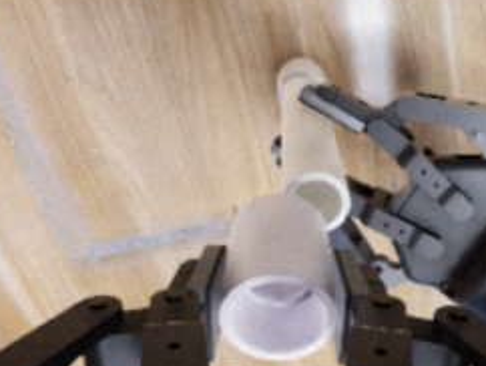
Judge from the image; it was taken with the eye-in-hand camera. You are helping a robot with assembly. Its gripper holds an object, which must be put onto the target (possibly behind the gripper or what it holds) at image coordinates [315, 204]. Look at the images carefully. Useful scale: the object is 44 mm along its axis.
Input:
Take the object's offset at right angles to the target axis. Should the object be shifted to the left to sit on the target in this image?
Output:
No
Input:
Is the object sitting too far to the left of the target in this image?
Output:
Yes
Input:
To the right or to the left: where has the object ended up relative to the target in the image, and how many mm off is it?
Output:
To the left, 13.7 mm
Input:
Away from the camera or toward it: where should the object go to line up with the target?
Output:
Toward it
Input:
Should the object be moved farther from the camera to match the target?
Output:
No
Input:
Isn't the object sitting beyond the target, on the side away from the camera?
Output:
Yes
